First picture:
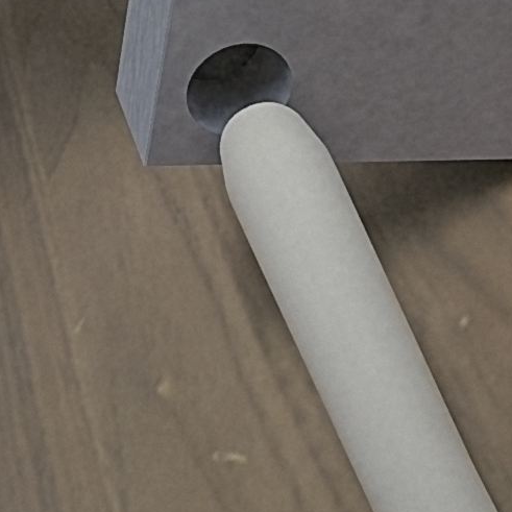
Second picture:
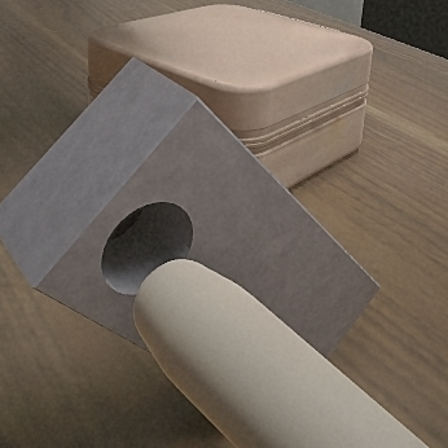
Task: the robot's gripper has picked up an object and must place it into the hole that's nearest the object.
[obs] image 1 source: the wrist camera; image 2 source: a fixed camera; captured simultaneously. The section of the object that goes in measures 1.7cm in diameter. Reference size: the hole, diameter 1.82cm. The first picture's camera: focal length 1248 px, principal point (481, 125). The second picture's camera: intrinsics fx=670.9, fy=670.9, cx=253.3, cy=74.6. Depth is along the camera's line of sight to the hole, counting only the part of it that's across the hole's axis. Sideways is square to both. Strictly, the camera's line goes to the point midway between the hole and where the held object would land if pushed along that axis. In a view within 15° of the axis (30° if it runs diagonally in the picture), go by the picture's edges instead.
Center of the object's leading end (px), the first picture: (260, 133)
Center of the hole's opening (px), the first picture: (240, 90)
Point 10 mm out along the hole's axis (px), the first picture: (256, 122)
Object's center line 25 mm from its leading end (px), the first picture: (297, 215)
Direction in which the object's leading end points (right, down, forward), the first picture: [-0.36, -0.49, 0.80]
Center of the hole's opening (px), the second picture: (149, 248)
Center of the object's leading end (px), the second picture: (164, 293)
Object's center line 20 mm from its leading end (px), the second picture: (231, 355)
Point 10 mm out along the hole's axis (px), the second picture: (177, 278)
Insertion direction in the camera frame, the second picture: [-0.59, -0.30, 0.75]
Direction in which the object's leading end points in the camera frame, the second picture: [-0.59, -0.20, 0.78]
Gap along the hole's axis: 8.2 mm
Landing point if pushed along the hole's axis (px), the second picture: (142, 268)
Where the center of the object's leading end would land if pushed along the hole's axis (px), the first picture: (246, 107)
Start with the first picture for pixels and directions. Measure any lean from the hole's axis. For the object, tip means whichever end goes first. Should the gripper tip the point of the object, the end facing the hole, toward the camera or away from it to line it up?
Toward the camera
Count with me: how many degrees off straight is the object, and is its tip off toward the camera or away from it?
5.6 degrees, away from the camera.
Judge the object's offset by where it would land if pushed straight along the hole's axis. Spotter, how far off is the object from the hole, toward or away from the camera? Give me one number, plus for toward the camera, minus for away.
-3.8 mm
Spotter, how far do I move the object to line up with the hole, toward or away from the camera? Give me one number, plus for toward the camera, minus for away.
+3.8 mm
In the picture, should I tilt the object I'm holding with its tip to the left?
Yes
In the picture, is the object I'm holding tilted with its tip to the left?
No
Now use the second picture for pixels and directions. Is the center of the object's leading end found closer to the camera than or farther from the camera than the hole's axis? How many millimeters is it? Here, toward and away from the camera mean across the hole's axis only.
2.3 mm farther
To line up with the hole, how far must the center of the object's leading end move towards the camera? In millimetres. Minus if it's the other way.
2.3
